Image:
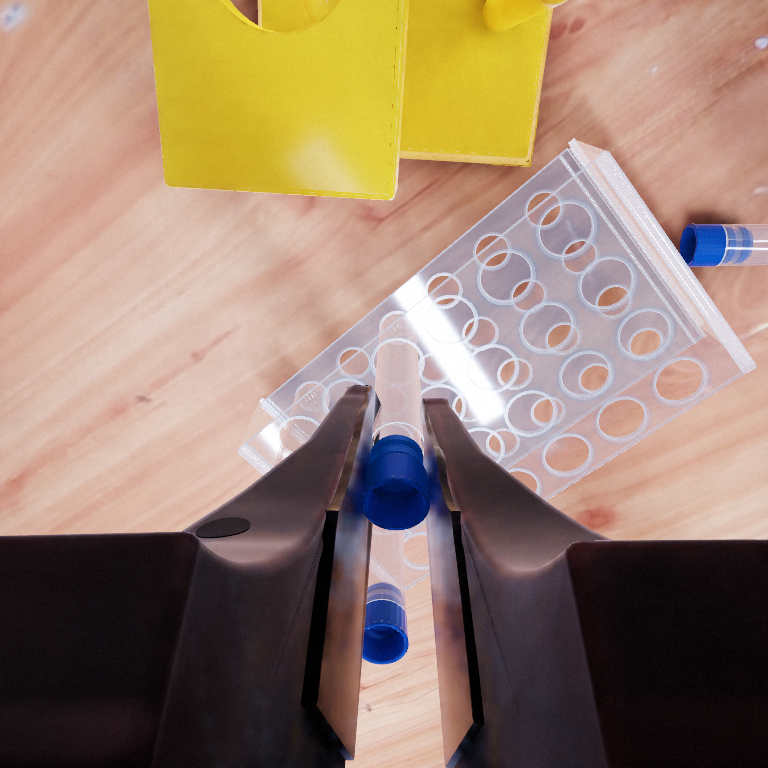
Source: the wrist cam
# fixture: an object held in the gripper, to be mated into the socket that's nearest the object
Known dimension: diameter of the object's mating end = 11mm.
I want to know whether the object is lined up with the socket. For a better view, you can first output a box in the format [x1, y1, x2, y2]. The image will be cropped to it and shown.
[300, 420, 450, 570]
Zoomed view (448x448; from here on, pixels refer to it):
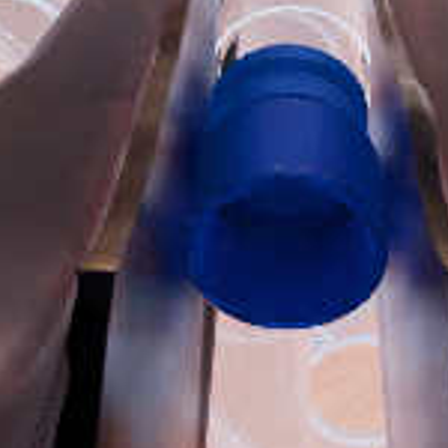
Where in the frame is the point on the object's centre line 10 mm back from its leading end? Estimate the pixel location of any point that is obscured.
[286, 187]
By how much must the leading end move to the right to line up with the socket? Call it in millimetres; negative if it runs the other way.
0.1
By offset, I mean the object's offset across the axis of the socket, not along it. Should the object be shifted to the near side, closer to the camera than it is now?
No
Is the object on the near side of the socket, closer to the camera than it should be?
Yes
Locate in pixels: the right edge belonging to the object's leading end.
[366, 98]
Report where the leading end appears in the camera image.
[288, 96]
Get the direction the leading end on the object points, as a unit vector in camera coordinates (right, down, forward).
[0.03, -0.50, 0.86]
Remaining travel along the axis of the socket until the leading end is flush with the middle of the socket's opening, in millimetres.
3.3 mm
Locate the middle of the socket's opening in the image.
[290, 79]
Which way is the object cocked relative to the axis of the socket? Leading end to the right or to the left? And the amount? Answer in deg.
0°
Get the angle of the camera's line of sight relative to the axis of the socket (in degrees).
31
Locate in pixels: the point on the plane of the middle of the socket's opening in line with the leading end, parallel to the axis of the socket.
[288, 71]
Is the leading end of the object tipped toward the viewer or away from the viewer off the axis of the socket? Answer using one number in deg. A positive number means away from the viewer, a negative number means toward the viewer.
-4
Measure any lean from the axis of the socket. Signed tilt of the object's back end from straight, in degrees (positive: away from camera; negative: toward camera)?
+4°
